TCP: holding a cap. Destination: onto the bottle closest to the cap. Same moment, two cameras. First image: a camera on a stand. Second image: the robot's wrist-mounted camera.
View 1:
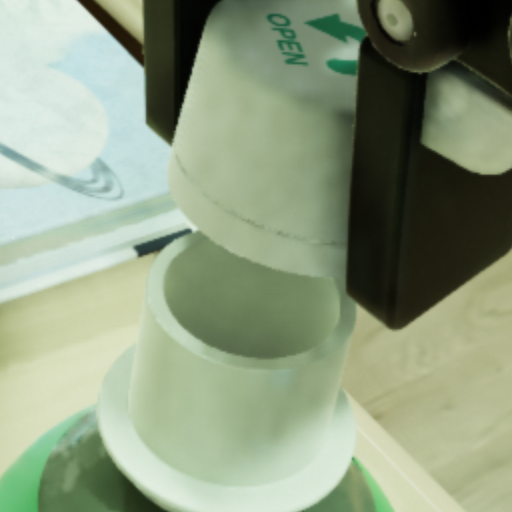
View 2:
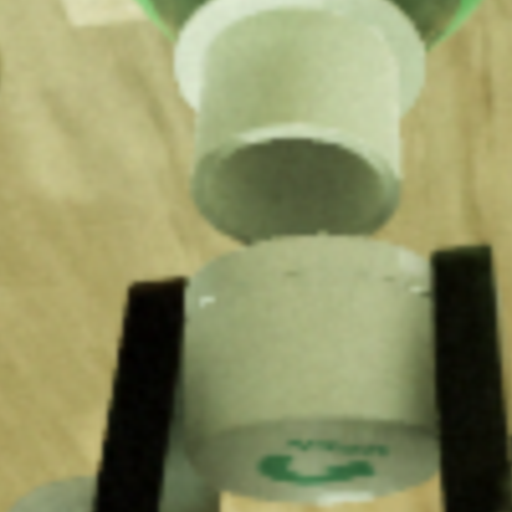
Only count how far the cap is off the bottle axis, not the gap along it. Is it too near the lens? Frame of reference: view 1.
No

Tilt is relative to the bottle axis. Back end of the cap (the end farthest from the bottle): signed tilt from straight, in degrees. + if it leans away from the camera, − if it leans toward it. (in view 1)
6°

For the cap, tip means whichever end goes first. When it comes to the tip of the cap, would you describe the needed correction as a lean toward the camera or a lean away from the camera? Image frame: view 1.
Away

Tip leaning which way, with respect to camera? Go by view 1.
Toward the camera.

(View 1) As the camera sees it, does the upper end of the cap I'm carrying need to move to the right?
No

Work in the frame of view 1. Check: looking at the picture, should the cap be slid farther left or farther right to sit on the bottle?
Farther left
